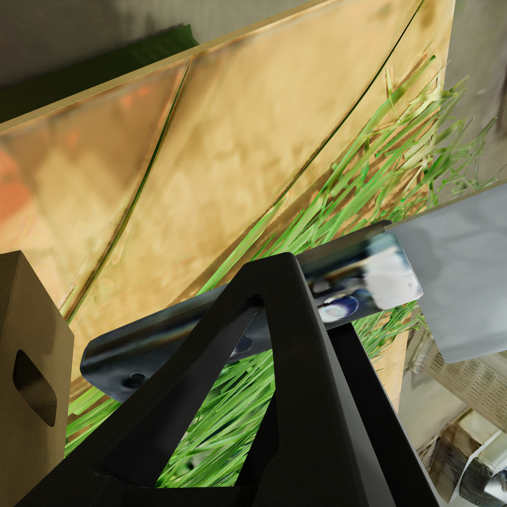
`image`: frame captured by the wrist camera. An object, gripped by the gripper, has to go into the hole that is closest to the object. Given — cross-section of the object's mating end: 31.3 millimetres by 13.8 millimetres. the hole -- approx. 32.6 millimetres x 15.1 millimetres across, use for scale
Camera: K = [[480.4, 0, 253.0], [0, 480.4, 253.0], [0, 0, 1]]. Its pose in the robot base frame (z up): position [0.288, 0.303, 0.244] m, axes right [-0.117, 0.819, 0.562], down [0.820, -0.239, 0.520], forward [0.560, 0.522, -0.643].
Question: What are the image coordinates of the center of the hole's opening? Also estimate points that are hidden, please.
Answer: [36, 390]
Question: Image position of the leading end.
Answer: [96, 377]
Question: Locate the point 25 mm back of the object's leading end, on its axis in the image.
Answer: [163, 357]
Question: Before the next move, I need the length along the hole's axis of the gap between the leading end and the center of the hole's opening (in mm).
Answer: 22
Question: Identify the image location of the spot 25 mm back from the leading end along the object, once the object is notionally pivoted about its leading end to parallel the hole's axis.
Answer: [173, 359]
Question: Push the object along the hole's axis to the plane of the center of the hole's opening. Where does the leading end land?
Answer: [29, 392]
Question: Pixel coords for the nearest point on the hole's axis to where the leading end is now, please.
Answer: [101, 375]
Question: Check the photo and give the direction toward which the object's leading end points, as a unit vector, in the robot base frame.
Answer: [0.51, -0.68, -0.52]
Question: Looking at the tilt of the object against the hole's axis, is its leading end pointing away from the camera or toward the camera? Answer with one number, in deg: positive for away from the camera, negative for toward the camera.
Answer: 20
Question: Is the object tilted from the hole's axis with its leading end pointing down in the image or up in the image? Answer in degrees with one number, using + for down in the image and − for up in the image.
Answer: 3
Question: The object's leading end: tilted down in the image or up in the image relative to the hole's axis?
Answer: down
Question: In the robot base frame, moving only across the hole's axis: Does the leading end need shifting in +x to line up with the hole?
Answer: yes
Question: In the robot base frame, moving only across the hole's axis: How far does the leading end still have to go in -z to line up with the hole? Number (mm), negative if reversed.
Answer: 3
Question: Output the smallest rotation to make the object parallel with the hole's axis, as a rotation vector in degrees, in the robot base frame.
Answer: [-11, 4, -16]
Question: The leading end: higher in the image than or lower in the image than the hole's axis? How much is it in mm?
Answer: 0 mm
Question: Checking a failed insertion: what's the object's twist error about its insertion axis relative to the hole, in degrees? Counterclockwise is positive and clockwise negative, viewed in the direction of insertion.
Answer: -2°
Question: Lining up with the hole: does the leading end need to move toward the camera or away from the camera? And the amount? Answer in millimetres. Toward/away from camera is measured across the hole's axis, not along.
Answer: 5 mm away
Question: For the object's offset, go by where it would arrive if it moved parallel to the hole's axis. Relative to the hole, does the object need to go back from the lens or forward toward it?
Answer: Back from the lens, 5 mm.
